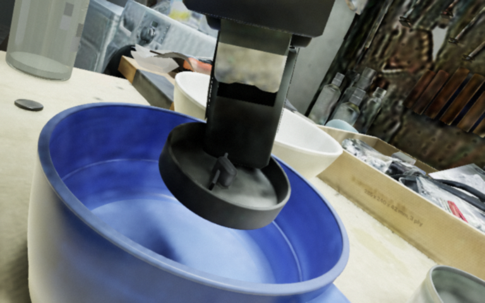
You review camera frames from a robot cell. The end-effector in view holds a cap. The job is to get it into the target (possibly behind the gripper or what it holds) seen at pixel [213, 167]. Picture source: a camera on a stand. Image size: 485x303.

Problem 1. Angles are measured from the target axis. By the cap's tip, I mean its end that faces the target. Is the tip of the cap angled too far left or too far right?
Too far left
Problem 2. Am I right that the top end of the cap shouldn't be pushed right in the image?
Yes
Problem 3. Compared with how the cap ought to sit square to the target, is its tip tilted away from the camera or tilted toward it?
Away from the camera
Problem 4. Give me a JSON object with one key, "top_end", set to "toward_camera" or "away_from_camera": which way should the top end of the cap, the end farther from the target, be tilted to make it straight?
{"top_end": "away_from_camera"}
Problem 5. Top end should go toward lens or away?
away
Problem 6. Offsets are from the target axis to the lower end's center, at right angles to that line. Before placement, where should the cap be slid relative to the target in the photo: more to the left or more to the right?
It should be slid more to the left.
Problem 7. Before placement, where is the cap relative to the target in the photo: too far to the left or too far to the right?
It's too far to the right.
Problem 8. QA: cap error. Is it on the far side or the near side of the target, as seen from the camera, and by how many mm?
Near side, 20 mm
